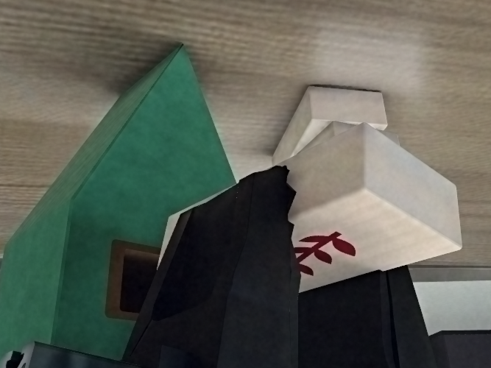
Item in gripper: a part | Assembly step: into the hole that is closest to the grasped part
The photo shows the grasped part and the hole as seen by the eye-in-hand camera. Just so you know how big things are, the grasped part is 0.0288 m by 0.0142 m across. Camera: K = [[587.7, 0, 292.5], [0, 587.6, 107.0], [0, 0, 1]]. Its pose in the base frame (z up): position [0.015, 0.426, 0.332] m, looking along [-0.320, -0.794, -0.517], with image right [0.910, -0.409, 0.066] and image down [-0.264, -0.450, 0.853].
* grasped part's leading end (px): x=210, y=263
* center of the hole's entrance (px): x=174, y=286
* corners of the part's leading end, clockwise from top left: x=167, y=215, x=258, y=255, x=251, y=309, x=154, y=272
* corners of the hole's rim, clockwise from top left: x=124, y=248, x=221, y=266, x=221, y=322, x=119, y=311
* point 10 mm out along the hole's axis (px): x=197, y=277
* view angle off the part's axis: 40°
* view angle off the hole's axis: 36°
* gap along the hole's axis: 14.1 mm
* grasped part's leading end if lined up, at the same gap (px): x=207, y=273
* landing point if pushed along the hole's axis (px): x=178, y=277
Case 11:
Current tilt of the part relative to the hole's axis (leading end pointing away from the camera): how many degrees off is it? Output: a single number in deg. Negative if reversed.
0
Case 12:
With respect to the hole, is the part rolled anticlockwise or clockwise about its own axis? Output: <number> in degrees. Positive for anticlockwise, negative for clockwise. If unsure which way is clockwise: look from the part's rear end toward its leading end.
-10
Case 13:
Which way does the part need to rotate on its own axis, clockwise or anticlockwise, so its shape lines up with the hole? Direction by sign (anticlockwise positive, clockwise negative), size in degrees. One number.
+10
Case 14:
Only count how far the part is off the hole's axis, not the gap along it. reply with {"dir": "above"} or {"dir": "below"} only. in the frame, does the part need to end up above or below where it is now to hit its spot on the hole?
{"dir": "below"}
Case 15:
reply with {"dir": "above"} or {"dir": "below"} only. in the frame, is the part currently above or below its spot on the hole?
{"dir": "above"}
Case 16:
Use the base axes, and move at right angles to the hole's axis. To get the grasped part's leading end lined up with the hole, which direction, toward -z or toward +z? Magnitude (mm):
2.5 mm +z
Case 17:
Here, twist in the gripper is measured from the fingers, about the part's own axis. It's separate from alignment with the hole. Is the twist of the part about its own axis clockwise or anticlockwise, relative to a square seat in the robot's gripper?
clockwise
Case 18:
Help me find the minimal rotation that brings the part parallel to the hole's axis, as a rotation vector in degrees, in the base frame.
[-1, 1, 1]
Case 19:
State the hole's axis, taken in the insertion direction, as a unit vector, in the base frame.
[-0.92, -0.38, 0.00]
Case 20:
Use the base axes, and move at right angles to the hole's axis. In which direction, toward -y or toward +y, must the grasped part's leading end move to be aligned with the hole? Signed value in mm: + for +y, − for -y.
+0.9
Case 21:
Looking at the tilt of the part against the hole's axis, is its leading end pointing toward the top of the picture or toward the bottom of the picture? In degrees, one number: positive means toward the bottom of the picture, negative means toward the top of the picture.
-2
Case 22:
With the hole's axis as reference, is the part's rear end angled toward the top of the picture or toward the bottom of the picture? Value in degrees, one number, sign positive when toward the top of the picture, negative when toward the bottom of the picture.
-2
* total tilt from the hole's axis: 2°
